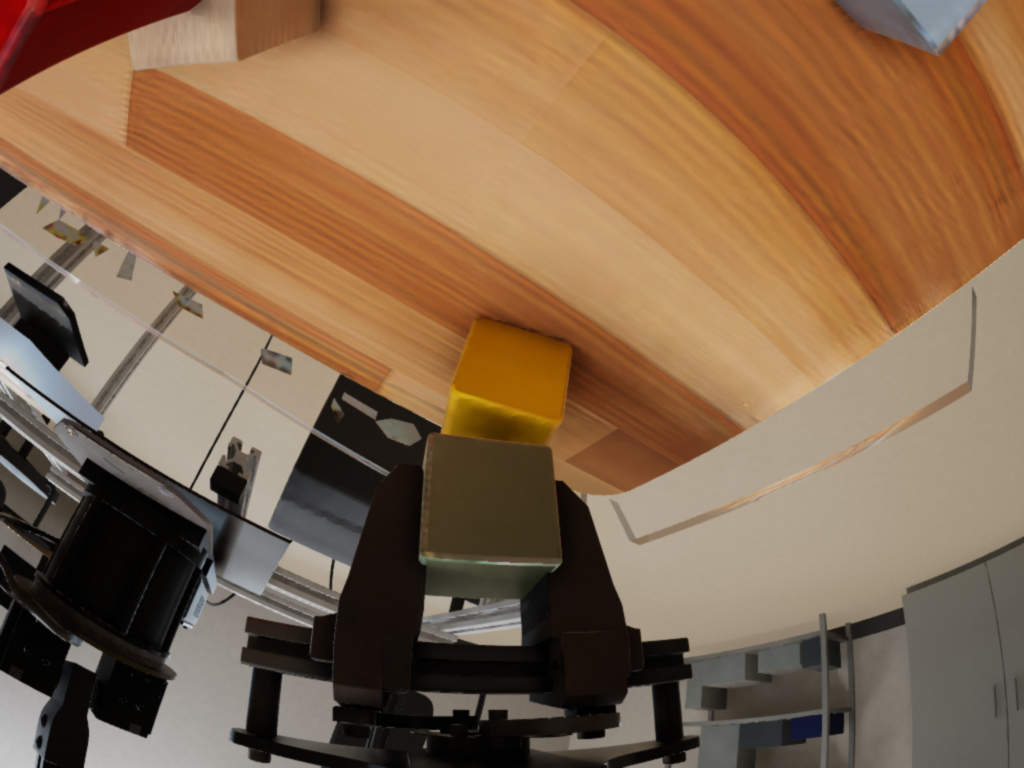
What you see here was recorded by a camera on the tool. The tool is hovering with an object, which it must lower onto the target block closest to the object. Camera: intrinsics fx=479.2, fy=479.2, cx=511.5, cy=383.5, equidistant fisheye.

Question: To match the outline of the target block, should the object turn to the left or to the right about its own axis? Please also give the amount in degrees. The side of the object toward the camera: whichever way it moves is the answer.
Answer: 0°

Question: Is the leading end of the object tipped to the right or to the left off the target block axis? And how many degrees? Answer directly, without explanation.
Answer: 12° left

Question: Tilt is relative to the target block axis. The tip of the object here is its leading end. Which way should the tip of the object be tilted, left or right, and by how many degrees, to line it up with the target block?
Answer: Right, 12 degrees

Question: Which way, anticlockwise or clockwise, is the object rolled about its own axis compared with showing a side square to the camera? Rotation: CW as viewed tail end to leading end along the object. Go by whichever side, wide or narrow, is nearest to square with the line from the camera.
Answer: Clockwise

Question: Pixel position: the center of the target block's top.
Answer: x=493, y=439

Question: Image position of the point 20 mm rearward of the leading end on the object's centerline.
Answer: x=480, y=541

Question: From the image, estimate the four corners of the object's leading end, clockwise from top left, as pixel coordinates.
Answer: x=427, y=429, x=552, y=442, x=521, y=498, x=418, y=489

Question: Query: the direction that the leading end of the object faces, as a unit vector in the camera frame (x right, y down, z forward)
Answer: [-0.04, -0.76, 0.65]

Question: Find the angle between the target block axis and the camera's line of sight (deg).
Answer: 57

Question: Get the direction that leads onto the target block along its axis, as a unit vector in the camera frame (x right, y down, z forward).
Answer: [0.17, -0.74, 0.65]

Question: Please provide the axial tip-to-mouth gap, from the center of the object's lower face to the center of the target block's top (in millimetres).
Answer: 9.7

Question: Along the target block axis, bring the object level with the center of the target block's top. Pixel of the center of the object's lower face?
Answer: x=487, y=437

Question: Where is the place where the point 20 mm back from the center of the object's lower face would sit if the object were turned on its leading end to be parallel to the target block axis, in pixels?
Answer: x=462, y=539

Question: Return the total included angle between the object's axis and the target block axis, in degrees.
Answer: 12
